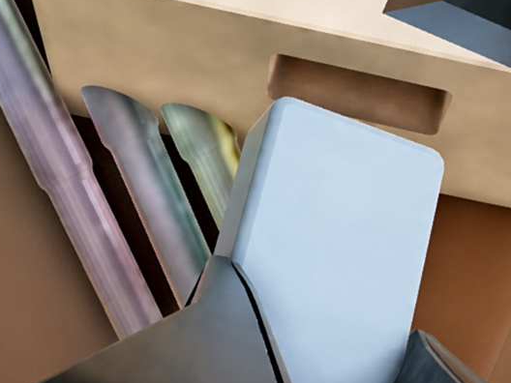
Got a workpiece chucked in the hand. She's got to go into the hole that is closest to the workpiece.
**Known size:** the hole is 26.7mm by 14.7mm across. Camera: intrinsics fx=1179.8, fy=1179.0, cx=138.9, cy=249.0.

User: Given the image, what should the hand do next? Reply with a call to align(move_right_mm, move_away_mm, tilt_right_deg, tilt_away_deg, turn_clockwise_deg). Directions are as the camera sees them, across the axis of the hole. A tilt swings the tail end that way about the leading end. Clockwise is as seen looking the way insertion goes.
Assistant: align(-0.1, 4.6, 0, 0, -16)

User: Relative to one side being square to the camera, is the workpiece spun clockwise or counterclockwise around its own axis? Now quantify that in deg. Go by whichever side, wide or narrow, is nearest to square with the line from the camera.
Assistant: clockwise, 16.5 degrees
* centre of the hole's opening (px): (355, 95)
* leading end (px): (346, 138)
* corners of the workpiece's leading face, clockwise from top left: (279, 88), (449, 150), (406, 183), (248, 125)
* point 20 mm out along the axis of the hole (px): (325, 216)
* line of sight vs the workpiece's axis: 63.5 degrees
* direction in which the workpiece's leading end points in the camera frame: [0.27, -0.91, 0.32]
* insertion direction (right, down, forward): [0.27, -0.91, 0.32]

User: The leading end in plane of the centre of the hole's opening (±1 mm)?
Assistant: no
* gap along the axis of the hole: 9.4 mm
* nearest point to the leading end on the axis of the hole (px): (341, 151)
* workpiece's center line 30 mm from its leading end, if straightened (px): (297, 333)
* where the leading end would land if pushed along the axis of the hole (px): (360, 80)
